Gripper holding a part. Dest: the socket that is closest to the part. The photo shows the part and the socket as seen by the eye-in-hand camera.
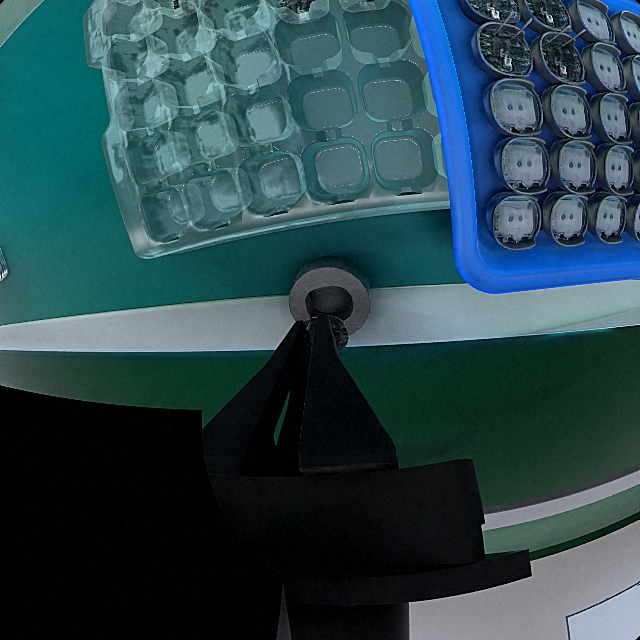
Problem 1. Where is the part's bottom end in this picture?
(322, 335)
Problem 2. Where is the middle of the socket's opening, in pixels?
(329, 305)
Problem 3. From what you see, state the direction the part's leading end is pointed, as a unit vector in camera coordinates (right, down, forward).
[0.10, -0.40, 0.91]
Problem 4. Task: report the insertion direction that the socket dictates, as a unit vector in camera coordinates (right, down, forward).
[0.12, -0.51, 0.85]
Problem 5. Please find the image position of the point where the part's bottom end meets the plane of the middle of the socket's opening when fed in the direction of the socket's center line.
(328, 310)
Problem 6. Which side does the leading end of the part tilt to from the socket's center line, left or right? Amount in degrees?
0°
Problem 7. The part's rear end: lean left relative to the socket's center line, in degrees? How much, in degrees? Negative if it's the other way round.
0
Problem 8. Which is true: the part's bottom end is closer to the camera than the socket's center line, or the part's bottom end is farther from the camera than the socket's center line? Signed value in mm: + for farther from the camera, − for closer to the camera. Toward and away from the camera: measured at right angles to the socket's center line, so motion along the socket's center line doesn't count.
3.5
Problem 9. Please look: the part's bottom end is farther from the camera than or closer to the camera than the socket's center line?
farther
